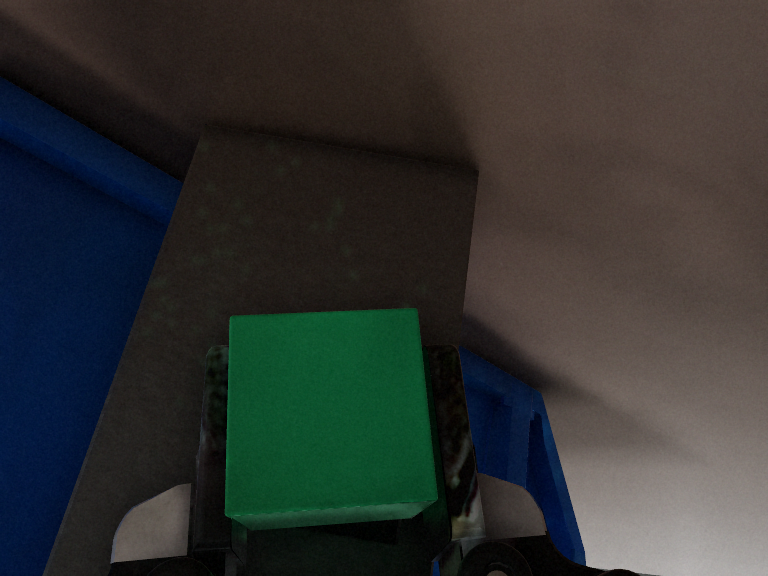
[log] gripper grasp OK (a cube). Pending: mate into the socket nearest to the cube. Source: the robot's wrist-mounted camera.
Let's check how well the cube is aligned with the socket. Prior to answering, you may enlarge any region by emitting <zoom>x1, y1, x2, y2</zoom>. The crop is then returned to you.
<zoom>80, 186, 470, 576</zoom>
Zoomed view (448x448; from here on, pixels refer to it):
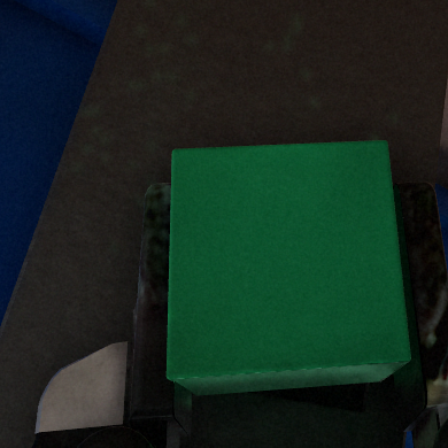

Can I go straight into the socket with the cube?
Not yet. Twist the cube 14° clockwise, as seen from its rear end. Then slide it straight in.

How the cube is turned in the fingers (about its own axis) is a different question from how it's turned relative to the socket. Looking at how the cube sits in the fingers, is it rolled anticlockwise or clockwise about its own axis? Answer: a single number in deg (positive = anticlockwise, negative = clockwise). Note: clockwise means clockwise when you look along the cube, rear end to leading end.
1
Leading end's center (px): x=286, y=294
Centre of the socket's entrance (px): x=285, y=294
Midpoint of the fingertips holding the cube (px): x=284, y=197
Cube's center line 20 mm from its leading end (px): x=286, y=271
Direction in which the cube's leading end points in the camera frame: [-0.08, 0.42, 0.91]

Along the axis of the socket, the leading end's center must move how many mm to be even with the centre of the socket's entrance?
Unclear from nearly end-on: probably 0 to 11 mm. A look from the side would help.
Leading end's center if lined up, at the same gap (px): x=284, y=293
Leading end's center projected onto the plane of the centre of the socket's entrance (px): x=286, y=294
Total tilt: 1°
